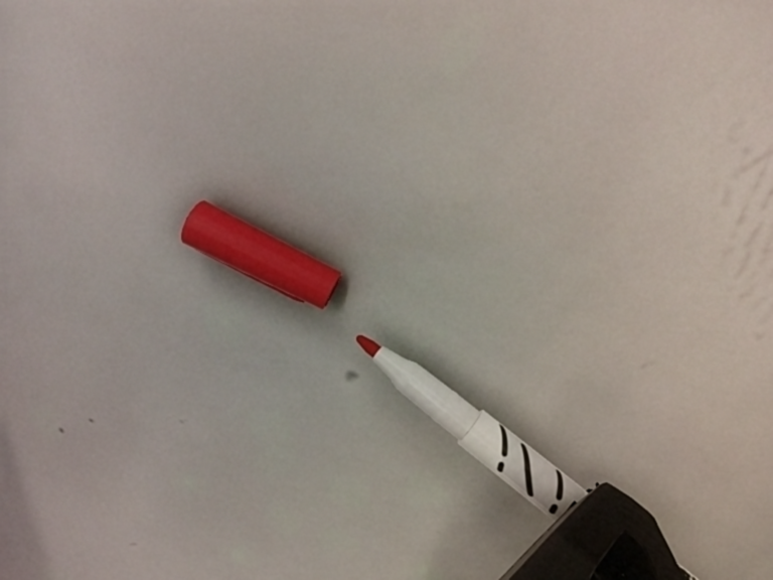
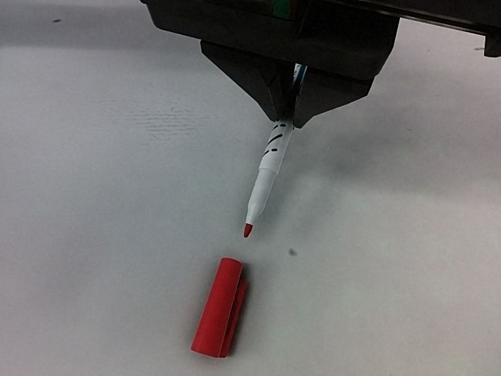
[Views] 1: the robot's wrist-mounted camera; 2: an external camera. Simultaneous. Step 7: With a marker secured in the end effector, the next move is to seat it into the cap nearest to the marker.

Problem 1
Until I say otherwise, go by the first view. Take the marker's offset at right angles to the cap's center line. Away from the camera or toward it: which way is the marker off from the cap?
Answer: toward
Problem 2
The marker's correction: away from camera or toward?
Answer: Away from the camera.
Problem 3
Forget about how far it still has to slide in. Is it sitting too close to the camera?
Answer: Yes
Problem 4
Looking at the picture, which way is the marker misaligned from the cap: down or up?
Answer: Down
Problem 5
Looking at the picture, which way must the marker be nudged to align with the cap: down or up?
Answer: Up
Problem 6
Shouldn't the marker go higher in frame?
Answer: Yes
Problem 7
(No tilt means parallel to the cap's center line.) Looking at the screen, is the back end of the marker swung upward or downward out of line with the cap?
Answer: downward
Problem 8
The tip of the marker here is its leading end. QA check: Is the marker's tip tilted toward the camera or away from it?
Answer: The tip is tilted 8.8° away from the camera.
